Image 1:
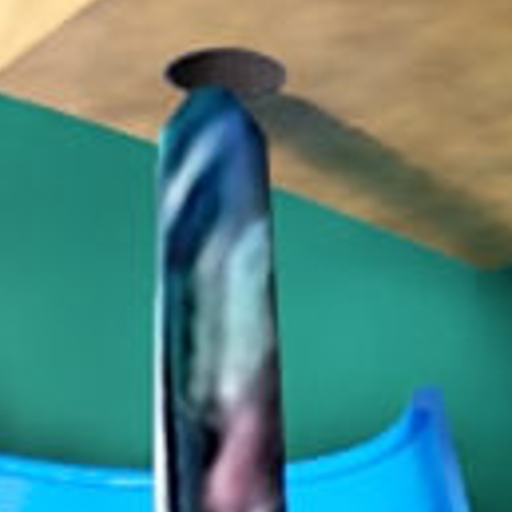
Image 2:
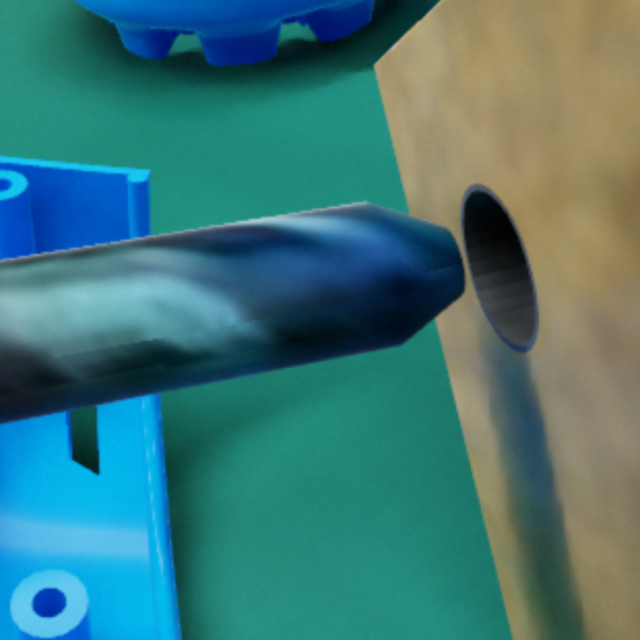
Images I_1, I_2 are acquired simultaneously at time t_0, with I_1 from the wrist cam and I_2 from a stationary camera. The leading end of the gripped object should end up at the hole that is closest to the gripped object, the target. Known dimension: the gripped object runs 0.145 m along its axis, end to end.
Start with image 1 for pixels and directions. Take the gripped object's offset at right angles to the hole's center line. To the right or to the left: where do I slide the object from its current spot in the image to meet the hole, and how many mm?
To the right, 1 mm
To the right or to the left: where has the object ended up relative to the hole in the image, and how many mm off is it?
To the left, 1 mm
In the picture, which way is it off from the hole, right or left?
left
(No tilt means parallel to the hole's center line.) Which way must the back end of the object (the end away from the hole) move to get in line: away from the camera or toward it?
Away from the camera
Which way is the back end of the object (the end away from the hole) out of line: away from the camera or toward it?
Toward it
